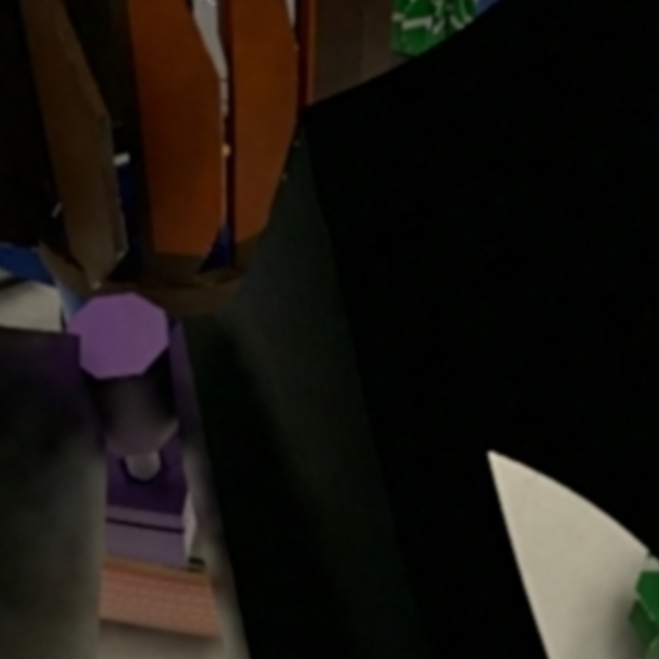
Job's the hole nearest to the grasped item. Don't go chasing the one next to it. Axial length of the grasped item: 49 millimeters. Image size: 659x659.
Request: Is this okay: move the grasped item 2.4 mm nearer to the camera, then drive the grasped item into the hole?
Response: Not yet. That move goes the wrong way. Swing the grasped item's tail end 4 degrees further from the camera, pivoting on its leading end. Move the grasped item 2.4 mm further from the camera. Then guide it straight in.
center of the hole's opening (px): [144, 466]
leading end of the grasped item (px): [145, 472]
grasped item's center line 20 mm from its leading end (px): [136, 429]
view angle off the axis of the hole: 28 degrees
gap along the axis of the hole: 1.7 mm
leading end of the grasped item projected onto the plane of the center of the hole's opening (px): [146, 476]
